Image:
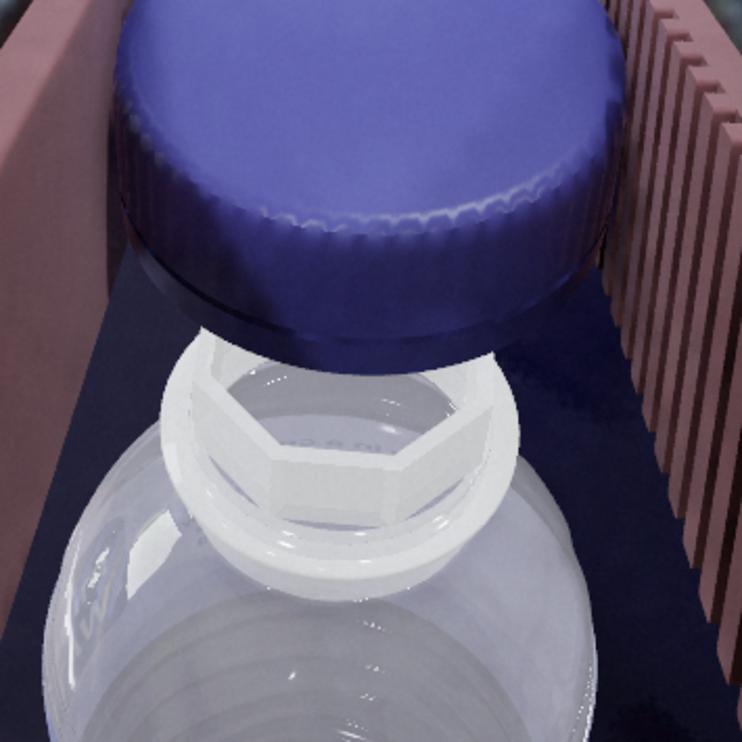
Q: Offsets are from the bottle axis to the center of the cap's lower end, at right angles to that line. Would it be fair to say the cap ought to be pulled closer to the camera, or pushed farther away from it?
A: pushed

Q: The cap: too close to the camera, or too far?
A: Too close
